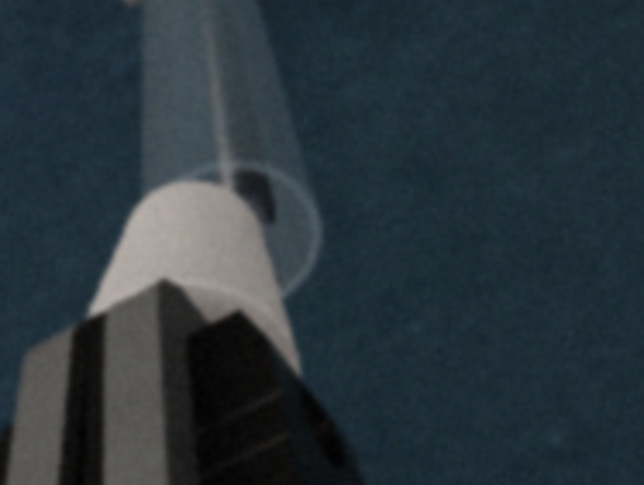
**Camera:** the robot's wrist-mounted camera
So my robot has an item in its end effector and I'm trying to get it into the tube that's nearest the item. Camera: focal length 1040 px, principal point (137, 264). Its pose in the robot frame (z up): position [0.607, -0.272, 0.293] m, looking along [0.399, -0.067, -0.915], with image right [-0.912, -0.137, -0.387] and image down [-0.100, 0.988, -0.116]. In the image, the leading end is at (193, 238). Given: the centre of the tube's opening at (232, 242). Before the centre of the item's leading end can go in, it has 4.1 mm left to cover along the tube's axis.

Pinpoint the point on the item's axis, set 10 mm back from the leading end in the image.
(190, 286)

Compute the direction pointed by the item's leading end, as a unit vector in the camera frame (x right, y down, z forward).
[0.08, -0.52, 0.85]

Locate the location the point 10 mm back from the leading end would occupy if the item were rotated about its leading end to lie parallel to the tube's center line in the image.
(197, 287)

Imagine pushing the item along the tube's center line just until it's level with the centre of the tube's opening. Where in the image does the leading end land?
(192, 220)

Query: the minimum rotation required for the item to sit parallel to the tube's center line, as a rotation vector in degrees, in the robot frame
[-1, -3, 2]

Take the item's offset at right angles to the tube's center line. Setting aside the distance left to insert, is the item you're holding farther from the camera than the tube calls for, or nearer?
Nearer

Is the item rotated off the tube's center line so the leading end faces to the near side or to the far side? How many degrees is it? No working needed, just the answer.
1 deg to the far side

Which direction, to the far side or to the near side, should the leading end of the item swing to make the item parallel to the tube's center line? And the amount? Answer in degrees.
1 deg to the near side

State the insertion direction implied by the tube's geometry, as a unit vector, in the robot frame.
[0.39, -0.58, -0.72]

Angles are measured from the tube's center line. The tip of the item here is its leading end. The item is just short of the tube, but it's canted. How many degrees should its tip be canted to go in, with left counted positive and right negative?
+4°

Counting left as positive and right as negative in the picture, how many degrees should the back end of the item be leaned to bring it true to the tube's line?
-4°

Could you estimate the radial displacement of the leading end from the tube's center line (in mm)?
6
